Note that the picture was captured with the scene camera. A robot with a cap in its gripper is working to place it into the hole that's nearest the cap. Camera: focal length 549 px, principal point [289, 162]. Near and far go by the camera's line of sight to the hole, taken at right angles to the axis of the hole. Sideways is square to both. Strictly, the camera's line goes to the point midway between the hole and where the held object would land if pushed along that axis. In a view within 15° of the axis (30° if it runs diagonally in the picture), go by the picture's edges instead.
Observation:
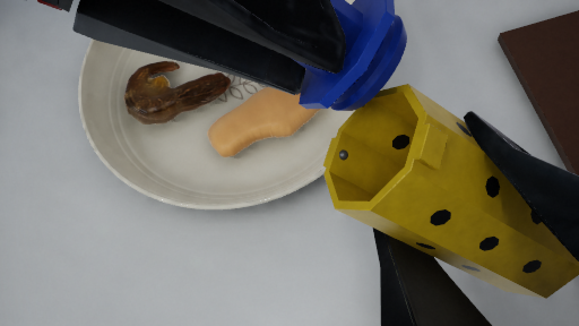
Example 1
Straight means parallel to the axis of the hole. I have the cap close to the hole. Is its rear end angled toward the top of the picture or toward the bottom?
Top
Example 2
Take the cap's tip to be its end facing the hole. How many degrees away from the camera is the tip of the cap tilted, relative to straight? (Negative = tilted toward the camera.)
-9°
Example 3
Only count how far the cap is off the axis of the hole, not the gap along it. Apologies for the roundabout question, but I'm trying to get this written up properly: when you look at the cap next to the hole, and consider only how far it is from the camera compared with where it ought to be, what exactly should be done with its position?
Move it closer to the camera
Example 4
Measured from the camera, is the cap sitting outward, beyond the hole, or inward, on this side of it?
Outward
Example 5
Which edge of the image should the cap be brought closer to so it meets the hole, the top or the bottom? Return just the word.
bottom
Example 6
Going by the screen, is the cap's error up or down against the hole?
The error is up on the screen.
